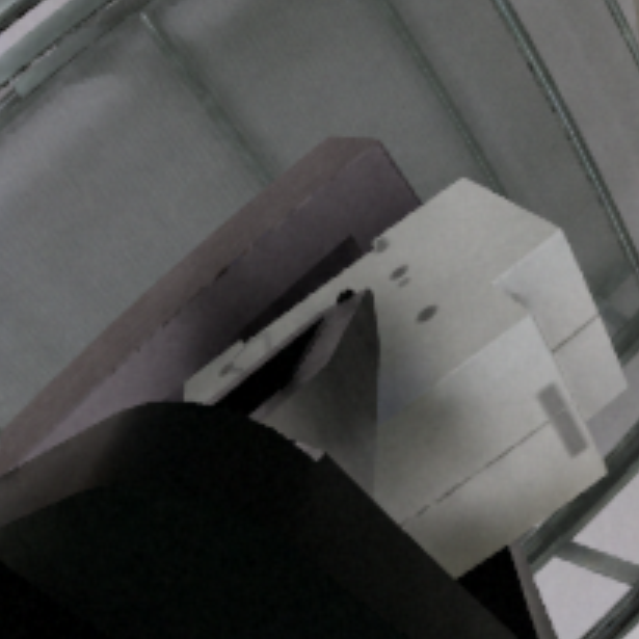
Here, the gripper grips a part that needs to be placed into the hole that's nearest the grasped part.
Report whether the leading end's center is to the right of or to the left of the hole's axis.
right

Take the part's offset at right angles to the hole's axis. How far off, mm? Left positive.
-17.1 mm

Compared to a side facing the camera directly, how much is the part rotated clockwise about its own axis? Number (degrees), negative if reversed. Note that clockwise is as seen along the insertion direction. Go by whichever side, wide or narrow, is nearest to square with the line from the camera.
-15

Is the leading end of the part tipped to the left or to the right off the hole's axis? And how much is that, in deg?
11° right

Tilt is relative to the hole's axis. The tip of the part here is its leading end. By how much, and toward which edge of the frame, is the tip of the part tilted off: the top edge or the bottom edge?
8° toward the top edge

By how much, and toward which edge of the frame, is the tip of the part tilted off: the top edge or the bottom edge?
8° toward the top edge

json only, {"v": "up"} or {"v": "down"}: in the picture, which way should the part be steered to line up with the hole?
{"v": "down"}

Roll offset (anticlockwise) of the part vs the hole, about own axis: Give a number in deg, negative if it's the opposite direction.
0

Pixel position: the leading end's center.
(361, 342)

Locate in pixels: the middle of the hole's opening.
(269, 415)

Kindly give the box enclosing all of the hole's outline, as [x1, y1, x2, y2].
[83, 234, 442, 573]

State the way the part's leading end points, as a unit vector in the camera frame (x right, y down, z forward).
[-0.22, -0.44, 0.87]

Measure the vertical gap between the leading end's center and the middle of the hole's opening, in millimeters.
10.8

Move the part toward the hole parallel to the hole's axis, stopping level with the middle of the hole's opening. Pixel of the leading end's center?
(342, 327)

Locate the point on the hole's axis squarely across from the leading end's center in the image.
(283, 436)

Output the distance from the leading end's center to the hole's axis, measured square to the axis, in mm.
24.6
